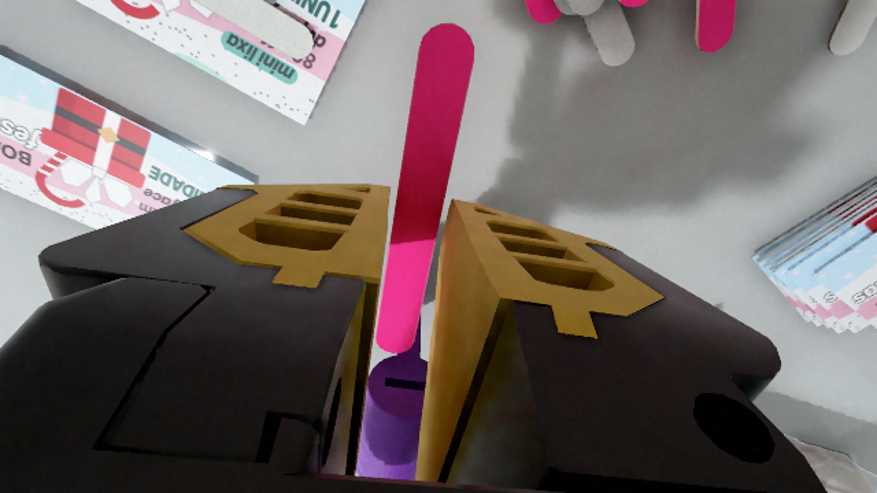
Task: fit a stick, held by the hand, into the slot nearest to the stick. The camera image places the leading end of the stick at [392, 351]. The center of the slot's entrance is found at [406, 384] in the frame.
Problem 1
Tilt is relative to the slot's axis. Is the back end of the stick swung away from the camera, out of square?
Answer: Yes

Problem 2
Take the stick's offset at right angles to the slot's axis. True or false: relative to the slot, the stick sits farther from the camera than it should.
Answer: True

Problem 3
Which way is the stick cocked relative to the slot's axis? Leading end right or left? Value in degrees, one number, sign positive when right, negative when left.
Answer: 0
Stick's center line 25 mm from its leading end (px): [406, 277]
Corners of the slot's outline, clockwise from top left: [385, 377], [428, 382], [428, 391], [384, 386]
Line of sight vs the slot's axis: 39°
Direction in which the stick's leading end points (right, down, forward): [-0.18, 0.82, 0.54]
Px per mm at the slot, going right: 3.7

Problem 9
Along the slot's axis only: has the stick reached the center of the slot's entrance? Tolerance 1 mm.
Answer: No
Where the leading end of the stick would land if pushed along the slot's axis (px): [389, 368]
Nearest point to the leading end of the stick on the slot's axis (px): [410, 367]
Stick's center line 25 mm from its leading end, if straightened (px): [406, 279]
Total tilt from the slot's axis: 2°
